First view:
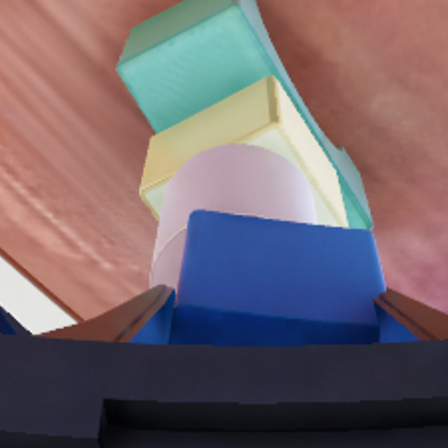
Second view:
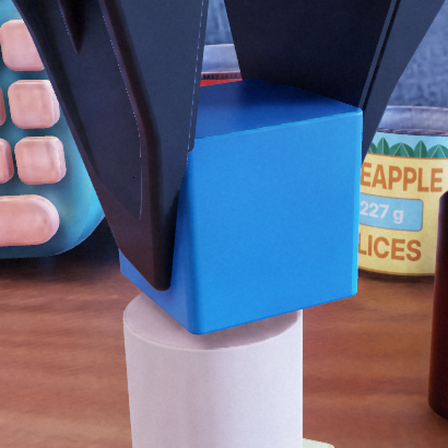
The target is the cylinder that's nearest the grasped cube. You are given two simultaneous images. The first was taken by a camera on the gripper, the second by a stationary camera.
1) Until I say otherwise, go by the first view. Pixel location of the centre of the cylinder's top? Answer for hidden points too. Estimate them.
[237, 288]
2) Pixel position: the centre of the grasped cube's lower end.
[269, 295]
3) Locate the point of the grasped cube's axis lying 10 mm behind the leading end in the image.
[269, 328]
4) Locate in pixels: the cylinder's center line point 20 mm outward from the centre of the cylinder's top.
[236, 355]
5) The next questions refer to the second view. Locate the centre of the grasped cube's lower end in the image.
[235, 283]
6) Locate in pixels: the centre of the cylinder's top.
[212, 309]
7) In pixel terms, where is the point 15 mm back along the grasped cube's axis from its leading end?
[232, 194]
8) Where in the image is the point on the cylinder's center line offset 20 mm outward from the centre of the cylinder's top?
[207, 188]
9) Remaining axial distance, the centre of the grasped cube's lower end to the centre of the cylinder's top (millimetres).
3 mm
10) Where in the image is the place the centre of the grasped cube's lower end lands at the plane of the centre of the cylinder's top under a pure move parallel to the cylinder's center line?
[235, 300]
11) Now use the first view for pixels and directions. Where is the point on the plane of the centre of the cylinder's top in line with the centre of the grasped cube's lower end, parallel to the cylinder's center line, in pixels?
[268, 286]
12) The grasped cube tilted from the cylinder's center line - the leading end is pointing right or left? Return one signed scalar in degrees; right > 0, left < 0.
0.6
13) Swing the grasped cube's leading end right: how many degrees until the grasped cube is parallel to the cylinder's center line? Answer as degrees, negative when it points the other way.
-0.6
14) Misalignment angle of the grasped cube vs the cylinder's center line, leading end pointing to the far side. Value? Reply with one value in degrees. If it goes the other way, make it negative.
-0.6
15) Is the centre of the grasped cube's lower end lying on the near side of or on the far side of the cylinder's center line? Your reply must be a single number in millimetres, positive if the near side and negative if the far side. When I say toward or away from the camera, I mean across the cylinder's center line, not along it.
0
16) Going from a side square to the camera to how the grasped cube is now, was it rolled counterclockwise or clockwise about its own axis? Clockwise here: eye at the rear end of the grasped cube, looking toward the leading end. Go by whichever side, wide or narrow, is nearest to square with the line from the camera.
clockwise
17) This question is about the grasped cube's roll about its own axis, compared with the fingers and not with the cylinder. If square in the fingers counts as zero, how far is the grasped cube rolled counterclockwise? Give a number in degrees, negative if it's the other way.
-8.6
